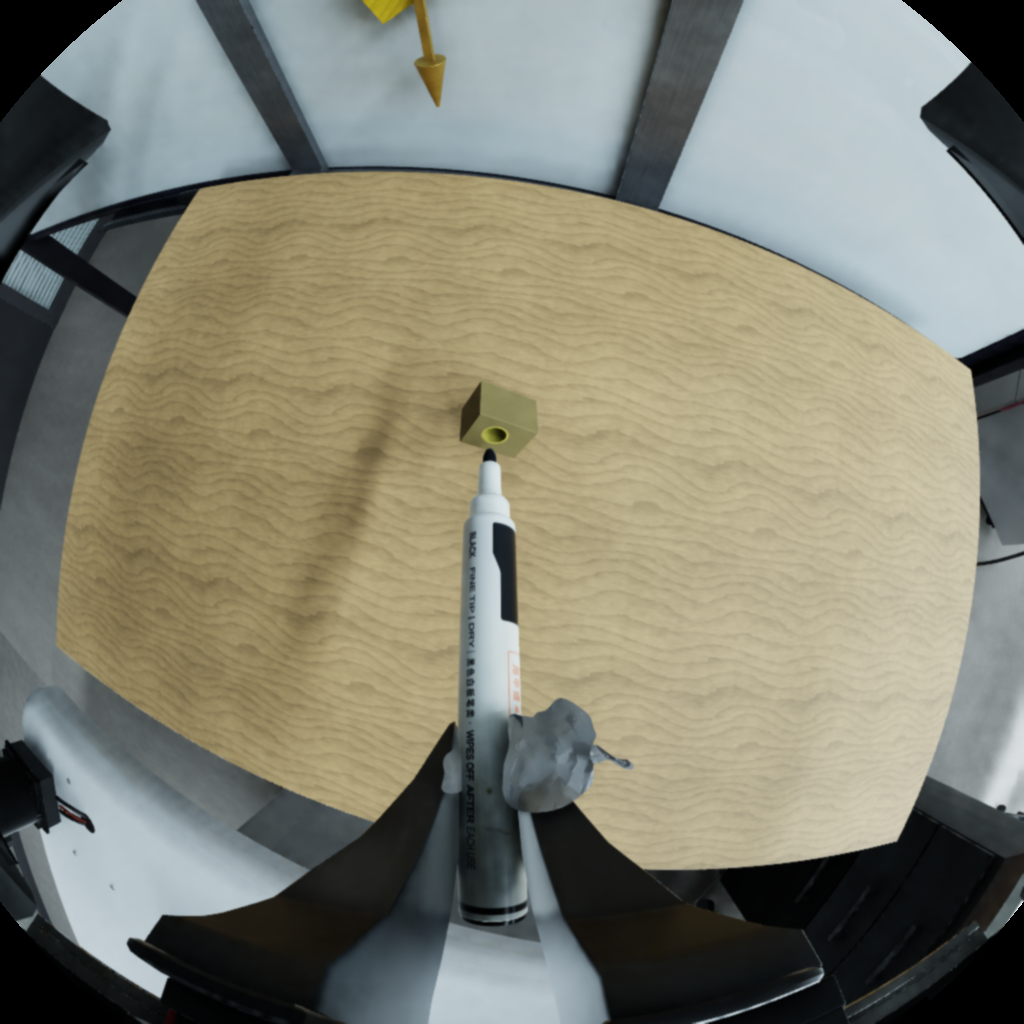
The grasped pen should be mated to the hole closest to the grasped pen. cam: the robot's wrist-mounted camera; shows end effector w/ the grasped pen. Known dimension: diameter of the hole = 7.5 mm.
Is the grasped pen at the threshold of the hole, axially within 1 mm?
no

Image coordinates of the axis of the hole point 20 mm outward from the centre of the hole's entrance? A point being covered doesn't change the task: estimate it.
[494, 487]

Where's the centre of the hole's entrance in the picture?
[494, 435]

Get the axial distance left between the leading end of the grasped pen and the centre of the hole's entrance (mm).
6 mm

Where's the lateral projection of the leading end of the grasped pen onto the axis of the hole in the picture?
[494, 449]

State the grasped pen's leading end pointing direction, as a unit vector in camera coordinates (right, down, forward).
[-0.02, -0.85, 0.53]

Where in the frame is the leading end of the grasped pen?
[489, 449]

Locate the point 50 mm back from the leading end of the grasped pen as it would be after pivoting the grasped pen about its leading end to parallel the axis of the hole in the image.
[487, 603]

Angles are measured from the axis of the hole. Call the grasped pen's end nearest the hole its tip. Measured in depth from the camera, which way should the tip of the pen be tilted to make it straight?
Toward the camera

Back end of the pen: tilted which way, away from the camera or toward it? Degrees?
Toward the camera, 3°

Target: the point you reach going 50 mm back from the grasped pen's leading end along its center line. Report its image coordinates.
[489, 600]

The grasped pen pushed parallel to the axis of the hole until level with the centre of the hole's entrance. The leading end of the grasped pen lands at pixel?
[490, 434]

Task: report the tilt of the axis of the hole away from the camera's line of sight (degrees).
51 degrees

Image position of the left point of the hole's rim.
[483, 435]
